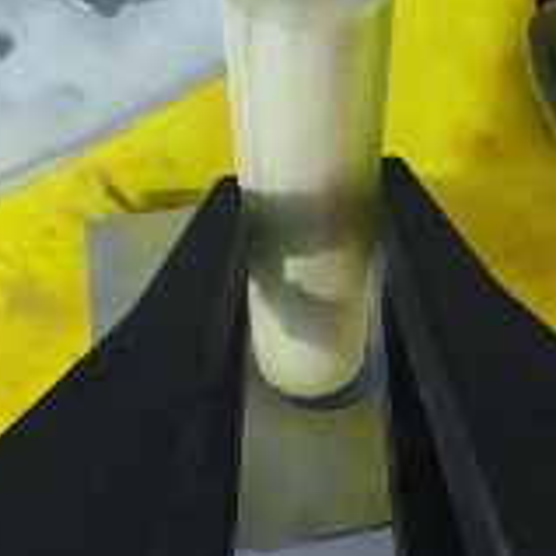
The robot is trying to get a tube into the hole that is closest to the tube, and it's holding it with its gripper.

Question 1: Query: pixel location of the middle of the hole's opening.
[322, 367]

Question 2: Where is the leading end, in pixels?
[309, 350]

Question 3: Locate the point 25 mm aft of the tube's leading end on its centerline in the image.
[309, 266]

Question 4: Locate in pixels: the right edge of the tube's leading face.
[364, 349]

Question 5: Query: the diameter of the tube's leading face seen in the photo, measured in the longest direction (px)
110

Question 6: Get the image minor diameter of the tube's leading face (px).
94

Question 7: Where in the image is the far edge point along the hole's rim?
[322, 327]

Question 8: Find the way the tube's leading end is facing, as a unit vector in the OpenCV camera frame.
[0.02, 0.73, 0.69]

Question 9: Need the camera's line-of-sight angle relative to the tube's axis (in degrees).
28

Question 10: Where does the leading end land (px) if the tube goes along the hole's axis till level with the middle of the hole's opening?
[309, 367]

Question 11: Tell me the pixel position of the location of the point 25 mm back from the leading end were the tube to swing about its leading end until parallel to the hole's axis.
[306, 226]

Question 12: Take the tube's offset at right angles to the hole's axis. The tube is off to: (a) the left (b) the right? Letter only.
a

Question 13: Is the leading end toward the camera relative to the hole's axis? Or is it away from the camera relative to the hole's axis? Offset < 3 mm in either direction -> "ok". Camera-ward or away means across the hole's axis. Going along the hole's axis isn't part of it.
ok

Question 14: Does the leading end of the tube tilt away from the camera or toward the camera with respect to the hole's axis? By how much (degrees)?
18° away

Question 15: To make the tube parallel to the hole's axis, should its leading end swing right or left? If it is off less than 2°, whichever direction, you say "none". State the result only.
none

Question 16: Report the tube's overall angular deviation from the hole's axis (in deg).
18
